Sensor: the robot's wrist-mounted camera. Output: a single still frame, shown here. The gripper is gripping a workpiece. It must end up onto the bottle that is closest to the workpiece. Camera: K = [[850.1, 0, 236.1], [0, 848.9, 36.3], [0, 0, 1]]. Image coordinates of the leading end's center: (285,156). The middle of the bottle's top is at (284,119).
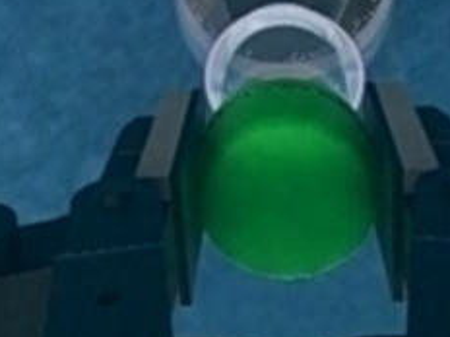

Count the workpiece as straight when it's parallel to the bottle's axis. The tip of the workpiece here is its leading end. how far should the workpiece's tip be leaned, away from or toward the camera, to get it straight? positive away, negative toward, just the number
-4°

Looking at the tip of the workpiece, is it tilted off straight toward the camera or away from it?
Away

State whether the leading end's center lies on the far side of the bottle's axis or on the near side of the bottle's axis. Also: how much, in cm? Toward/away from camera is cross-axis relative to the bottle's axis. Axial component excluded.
Far side, 0.16 cm

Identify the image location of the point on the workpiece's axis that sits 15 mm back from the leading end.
(287,198)

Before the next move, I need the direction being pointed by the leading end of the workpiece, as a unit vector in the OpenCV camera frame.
[0.03, -0.32, 0.95]

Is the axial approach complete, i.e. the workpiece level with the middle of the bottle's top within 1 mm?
No

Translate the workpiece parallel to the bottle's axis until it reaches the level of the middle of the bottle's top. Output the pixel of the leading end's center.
(284,126)

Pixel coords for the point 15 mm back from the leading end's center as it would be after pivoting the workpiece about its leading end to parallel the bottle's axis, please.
(285,204)

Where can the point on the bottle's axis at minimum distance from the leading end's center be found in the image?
(285,148)
